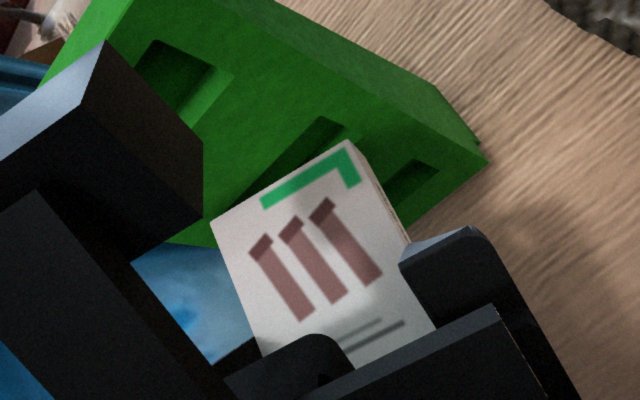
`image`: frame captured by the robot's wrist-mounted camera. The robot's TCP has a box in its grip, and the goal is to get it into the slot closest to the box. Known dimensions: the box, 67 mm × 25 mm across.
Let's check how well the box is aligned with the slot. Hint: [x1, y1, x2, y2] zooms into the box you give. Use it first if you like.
[60, 10, 450, 400]
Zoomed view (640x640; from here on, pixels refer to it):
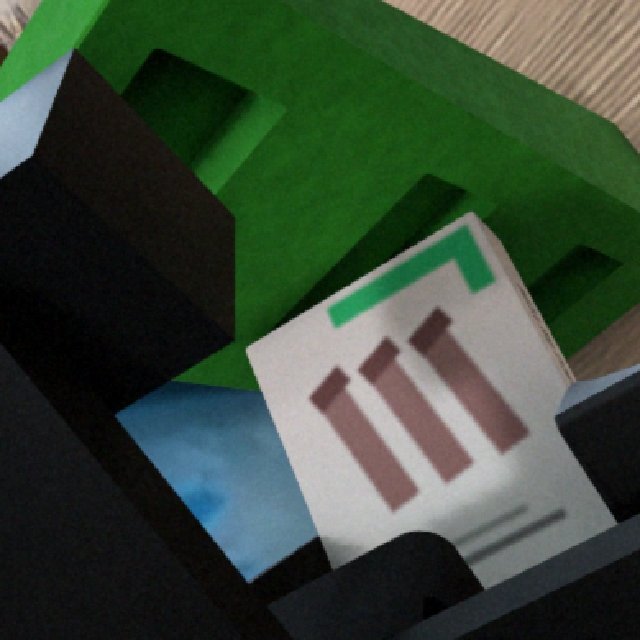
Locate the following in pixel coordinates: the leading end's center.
(374, 291)
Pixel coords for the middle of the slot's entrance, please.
(369, 281)
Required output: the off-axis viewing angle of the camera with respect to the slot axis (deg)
57 deg
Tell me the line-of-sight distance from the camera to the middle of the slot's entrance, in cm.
21.8 cm
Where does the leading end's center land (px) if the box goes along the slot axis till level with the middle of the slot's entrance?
(368, 281)
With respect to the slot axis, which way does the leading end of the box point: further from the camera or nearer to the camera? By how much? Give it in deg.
Nearer, 10 deg
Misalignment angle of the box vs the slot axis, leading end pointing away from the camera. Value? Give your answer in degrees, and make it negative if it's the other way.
-10
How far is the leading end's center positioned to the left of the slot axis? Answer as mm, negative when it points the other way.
0.2
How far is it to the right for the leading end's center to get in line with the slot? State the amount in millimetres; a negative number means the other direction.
0.2
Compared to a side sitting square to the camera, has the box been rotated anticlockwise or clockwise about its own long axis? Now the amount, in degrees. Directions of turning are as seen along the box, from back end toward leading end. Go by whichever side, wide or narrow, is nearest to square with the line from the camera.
Anticlockwise, 15 deg
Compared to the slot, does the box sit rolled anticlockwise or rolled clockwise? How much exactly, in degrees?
Clockwise, 17 deg
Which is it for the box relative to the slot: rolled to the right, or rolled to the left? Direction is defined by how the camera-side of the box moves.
Right
